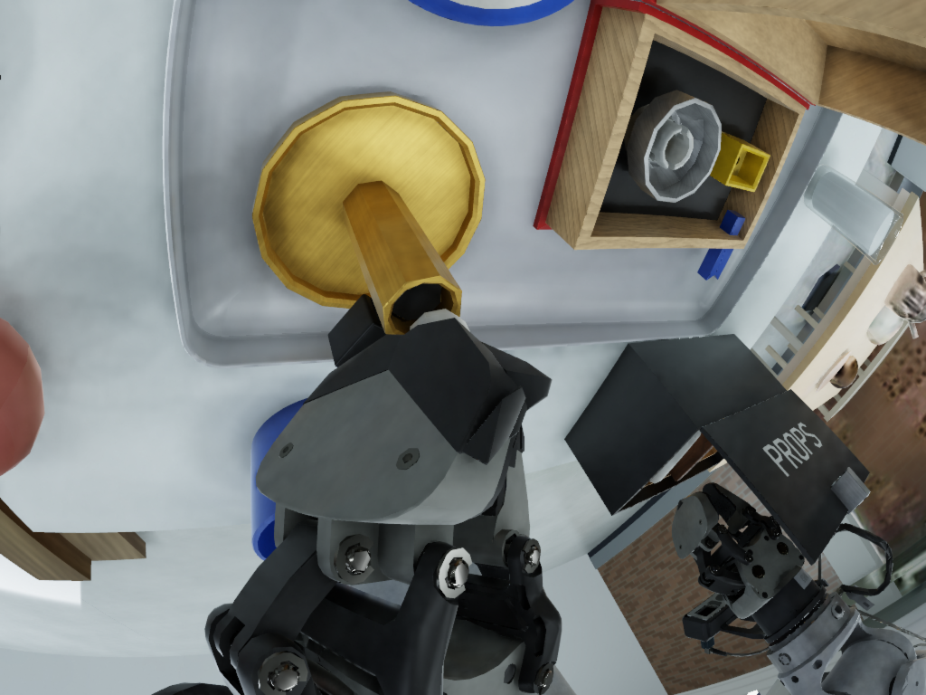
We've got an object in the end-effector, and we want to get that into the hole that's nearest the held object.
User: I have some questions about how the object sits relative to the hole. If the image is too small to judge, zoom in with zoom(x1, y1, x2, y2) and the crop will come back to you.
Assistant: zoom(370, 220, 530, 380)
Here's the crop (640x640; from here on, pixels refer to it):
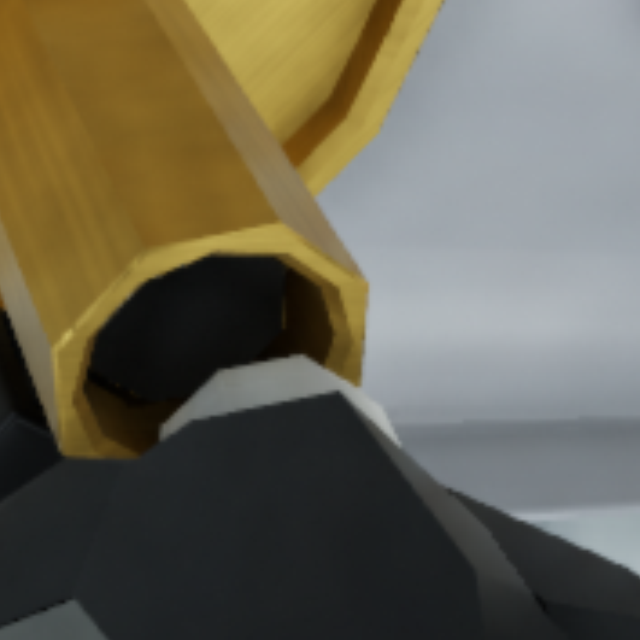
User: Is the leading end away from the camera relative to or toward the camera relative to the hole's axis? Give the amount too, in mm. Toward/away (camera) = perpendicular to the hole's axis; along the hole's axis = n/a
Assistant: 4.4 mm away
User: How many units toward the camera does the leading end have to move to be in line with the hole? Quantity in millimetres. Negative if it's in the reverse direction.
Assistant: +4.4
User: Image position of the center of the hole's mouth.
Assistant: [215, 370]
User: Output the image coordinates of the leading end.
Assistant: [258, 433]
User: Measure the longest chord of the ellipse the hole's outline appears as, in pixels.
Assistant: 274
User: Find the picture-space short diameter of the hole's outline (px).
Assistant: 197
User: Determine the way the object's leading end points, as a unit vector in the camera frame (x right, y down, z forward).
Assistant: [-0.33, -0.71, 0.62]
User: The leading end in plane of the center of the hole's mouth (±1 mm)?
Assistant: no
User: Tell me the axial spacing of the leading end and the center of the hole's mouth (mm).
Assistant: 3.2
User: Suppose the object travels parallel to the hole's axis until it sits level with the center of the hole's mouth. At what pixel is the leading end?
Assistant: [243, 405]
